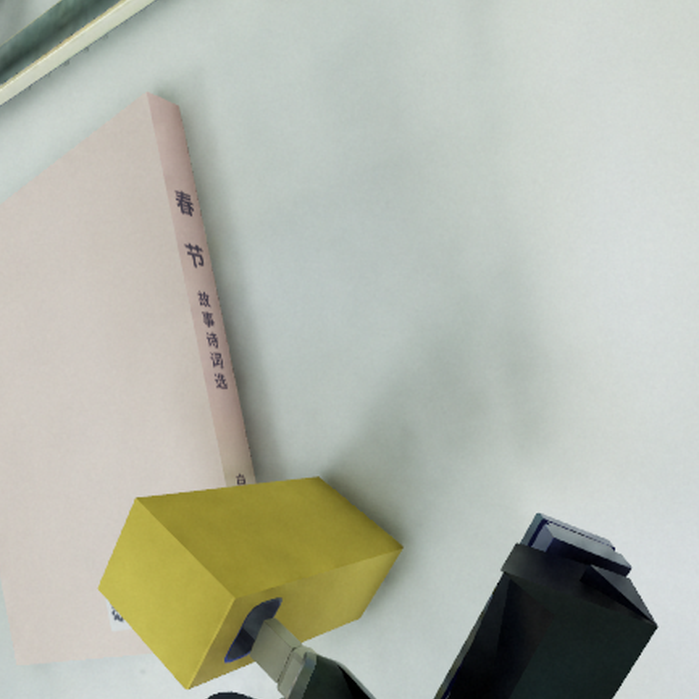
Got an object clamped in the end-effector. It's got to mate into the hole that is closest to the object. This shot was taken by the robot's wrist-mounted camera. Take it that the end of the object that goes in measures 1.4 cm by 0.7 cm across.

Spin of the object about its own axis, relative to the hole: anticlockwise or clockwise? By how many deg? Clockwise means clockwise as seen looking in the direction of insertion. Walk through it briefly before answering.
Across its leading end, its midline runs from [254, 653] to [269, 618]
Matched to the hole, that would run from [254, 653] to [269, 618]
So it's rolled about 0°
So: 0°
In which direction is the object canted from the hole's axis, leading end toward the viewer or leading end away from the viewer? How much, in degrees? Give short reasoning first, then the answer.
Leading end at [261, 636]
10 mm back along its center line: [285, 659]
If it were straight, that would be at [286, 661]
The difference has a component of 1.8 px toward the viewer
At about 1.25 px/mm, that's 1.8 / 1.25 = 1.4 mm
Its tail end leans asin(1.4 / 10) = 8° that way, so its leading end points away from the viewer
So: 8° away
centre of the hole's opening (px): [253, 630]
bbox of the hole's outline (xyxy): [223, 597, 283, 663]
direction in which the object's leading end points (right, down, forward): [-0.65, -0.50, 0.57]
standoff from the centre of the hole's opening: 2.9 mm
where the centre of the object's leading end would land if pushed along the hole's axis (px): [254, 628]
